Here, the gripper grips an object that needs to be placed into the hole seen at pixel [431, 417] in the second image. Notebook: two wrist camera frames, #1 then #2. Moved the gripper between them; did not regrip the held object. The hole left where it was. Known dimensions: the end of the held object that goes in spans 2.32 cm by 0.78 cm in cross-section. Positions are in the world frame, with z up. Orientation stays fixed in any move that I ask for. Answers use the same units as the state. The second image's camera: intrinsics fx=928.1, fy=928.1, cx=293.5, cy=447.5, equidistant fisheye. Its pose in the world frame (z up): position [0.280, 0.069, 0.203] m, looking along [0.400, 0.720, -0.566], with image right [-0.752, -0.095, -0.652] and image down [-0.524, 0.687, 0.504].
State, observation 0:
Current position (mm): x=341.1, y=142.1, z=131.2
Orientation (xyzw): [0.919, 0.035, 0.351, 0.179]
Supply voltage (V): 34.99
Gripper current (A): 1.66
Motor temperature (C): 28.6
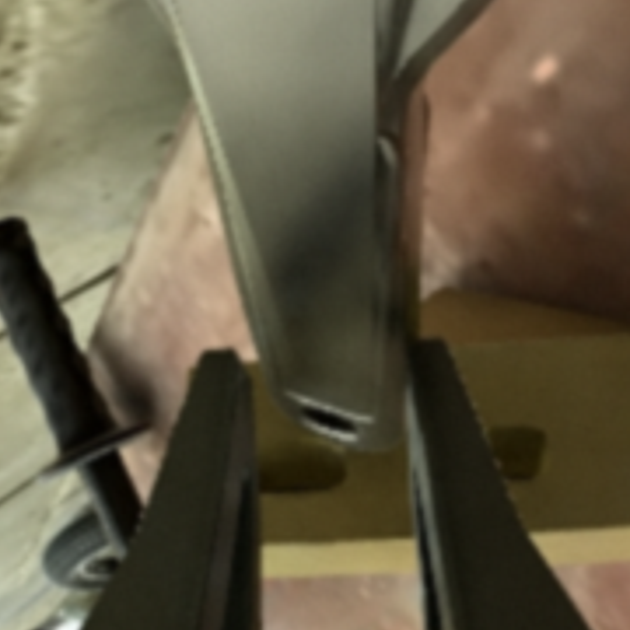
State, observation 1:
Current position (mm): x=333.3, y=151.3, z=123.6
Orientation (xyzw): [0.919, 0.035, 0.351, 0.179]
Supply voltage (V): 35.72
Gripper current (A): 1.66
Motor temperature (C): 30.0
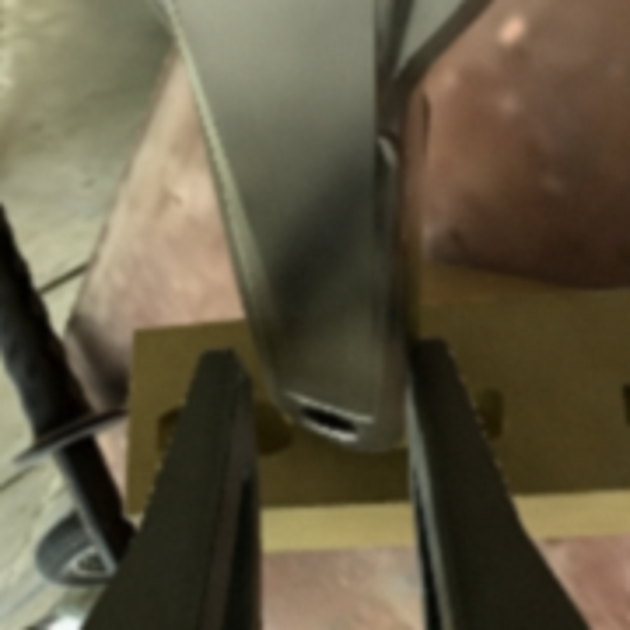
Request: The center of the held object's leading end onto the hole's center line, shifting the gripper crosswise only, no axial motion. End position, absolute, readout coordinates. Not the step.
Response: x=322.2, y=146.2, z=114.1

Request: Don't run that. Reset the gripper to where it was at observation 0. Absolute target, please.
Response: x=341.1, y=142.1, z=131.2
